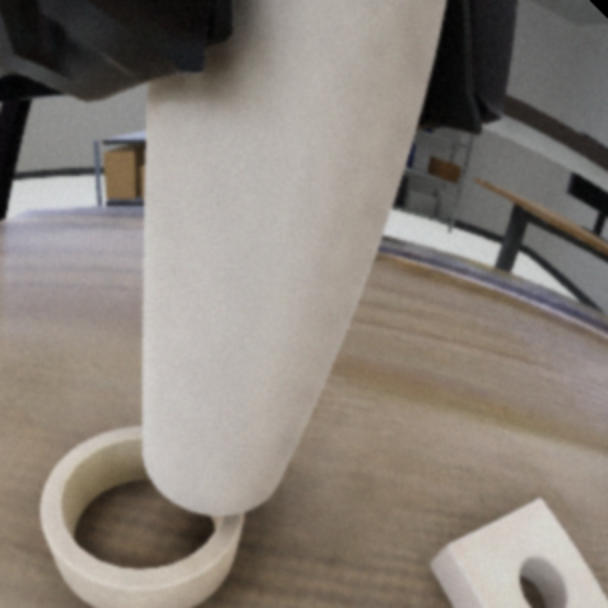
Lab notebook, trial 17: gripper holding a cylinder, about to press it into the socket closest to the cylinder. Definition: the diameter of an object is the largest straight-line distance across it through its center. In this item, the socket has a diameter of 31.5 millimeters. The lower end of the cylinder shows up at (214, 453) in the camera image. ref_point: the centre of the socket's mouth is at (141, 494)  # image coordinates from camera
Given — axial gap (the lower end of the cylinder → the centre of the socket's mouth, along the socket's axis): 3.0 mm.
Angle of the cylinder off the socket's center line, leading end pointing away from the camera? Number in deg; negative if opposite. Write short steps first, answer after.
If it were straight, the cylinder would be seen about 44° from end-on
It's seen about 37° from end-on
Its top leans 44 - 37 = 7° toward the camera, so its leading end points away from the camera
=> +7

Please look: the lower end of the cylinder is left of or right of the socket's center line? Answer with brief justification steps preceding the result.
Leading end at (214, 453), socket at (141, 494)
Gap along the axis ≈ 3.0 mm
Pushed straight in, it lands at (212, 463)
Its miss has a component of 69.9 px right
Scale that way ≈ 4.93 px/mm
Offset = 69.9 / 4.93 = 14.2 mm
=> Right

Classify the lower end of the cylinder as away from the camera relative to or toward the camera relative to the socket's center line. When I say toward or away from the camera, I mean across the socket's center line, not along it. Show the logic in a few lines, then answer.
Leading end at (214, 453), socket at (141, 494)
Gap along the axis ≈ 3.0 mm
Pushed straight in, it lands at (212, 463)
Its miss has a component of 34.0 px away from the camera
Scale that way ≈ 3.77 px/mm
Offset = 34.0 / 3.77 = 9.0 mm
=> Away

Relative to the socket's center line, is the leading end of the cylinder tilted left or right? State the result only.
Left

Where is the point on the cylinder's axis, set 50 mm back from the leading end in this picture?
(263, 217)

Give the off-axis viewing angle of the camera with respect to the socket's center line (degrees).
38 deg
